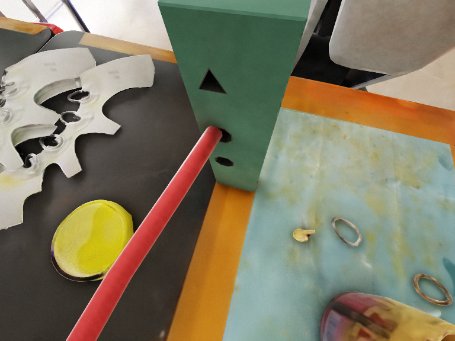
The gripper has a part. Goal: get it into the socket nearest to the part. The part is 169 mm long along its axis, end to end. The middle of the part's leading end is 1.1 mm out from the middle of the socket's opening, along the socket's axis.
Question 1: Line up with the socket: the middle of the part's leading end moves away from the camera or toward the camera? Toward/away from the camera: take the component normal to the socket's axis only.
Away

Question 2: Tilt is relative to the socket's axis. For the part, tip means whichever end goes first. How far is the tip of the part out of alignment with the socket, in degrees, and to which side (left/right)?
8 degrees, right

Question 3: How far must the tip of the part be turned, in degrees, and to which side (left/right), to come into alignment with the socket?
8 degrees, left

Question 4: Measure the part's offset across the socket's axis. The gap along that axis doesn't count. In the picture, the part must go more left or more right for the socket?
More right

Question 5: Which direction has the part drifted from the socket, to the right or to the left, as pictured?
It has drifted to the left.

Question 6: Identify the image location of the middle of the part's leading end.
(215, 131)

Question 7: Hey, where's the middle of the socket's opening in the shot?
(219, 135)

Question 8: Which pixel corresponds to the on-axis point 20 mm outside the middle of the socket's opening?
(208, 167)

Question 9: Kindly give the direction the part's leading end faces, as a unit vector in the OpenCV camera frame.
[0.41, -0.84, 0.35]

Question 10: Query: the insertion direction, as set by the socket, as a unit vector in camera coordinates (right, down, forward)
[0.27, -0.89, 0.35]

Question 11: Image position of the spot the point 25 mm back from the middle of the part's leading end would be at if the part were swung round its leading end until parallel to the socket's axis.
(199, 173)

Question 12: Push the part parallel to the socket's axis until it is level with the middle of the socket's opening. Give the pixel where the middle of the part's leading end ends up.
(215, 129)
